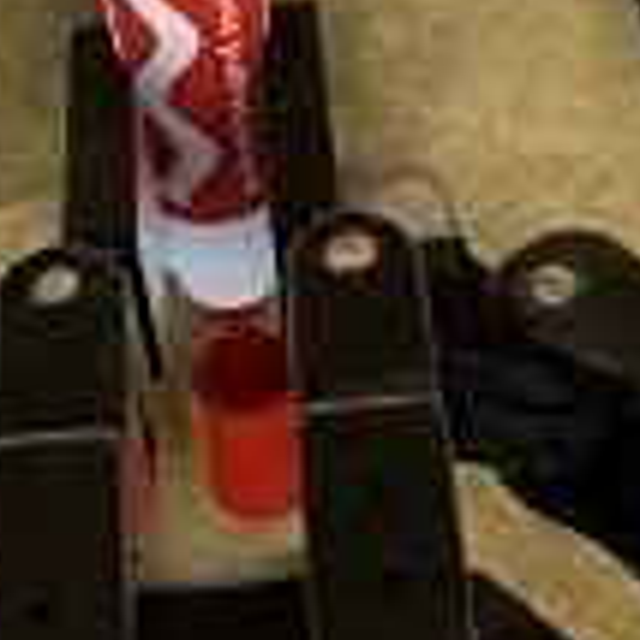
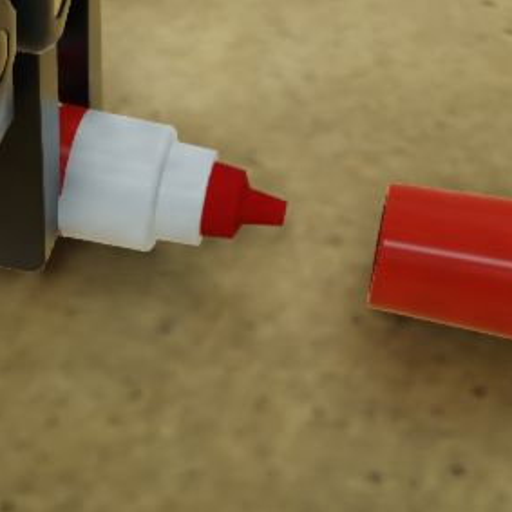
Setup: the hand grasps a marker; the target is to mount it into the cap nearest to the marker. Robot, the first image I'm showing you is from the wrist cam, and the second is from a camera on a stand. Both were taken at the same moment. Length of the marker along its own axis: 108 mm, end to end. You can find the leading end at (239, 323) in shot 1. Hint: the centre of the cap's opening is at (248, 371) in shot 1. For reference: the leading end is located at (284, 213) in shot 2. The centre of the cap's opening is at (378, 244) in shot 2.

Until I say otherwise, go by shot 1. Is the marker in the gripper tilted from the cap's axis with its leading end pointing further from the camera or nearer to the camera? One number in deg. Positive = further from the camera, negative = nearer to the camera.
1
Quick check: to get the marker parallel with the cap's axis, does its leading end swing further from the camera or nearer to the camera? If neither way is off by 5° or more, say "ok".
ok
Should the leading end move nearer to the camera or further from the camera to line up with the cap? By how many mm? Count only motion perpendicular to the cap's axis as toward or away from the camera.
2.6 mm further
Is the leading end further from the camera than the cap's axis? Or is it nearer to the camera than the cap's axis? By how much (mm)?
2.6 mm nearer
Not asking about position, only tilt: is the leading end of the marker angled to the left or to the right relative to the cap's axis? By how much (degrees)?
0°
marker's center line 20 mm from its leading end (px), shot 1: (221, 215)
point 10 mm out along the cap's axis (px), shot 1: (240, 321)
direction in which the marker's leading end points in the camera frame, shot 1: [0.13, 0.71, 0.70]
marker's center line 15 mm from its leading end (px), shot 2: (169, 190)
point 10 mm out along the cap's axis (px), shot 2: (301, 230)
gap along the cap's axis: 12.5 mm
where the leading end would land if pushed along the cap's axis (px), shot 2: (380, 230)
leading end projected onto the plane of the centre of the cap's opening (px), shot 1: (249, 385)
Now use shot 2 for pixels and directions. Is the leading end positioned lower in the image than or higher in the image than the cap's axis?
higher
